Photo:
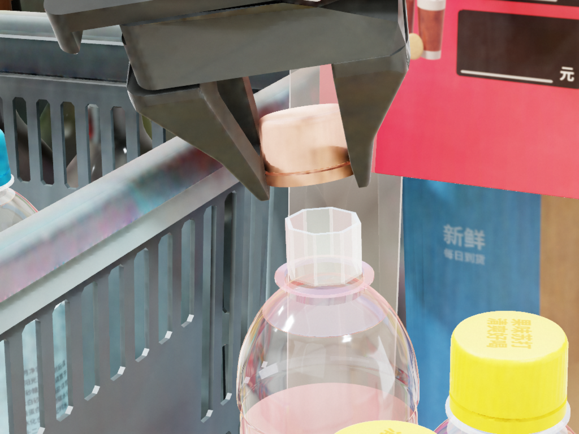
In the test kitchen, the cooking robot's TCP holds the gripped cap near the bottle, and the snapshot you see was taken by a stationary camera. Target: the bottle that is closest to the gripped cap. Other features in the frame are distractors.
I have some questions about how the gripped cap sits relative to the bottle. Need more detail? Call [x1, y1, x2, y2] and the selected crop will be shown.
[230, 80, 430, 280]
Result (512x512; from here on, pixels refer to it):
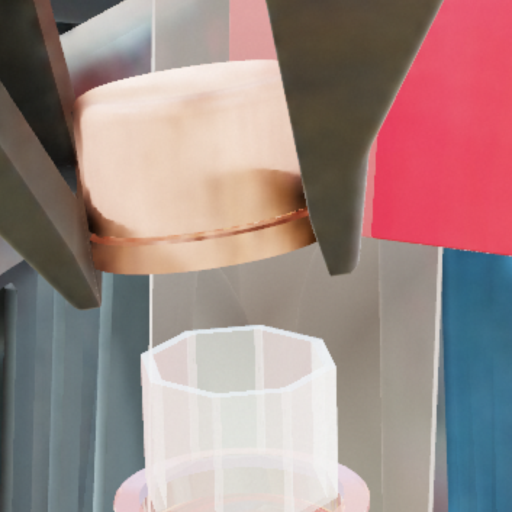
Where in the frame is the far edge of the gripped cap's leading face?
[213, 224]
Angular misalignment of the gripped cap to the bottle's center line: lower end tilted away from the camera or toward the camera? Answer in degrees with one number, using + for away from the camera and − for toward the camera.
-9
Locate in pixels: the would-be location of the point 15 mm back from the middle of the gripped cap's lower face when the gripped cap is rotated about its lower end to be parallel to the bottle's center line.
[208, 128]
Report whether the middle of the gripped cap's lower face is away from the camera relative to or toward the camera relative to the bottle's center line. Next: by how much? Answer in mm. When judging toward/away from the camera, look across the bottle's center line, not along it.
7 mm away
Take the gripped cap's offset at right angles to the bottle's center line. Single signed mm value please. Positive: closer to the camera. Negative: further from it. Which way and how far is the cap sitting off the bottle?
-7
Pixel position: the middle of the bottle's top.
[237, 360]
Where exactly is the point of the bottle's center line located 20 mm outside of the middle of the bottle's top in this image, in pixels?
[232, 205]
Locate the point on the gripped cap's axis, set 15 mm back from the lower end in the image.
[193, 125]
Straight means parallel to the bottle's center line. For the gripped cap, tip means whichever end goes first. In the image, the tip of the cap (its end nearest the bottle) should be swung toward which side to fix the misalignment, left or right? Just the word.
left
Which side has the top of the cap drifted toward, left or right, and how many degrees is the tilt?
Left, 7°
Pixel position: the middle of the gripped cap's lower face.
[211, 245]
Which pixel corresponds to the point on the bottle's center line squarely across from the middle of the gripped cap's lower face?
[234, 263]
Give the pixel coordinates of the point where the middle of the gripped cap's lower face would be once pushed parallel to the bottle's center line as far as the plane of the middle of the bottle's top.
[214, 341]
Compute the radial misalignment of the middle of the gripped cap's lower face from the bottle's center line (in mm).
7
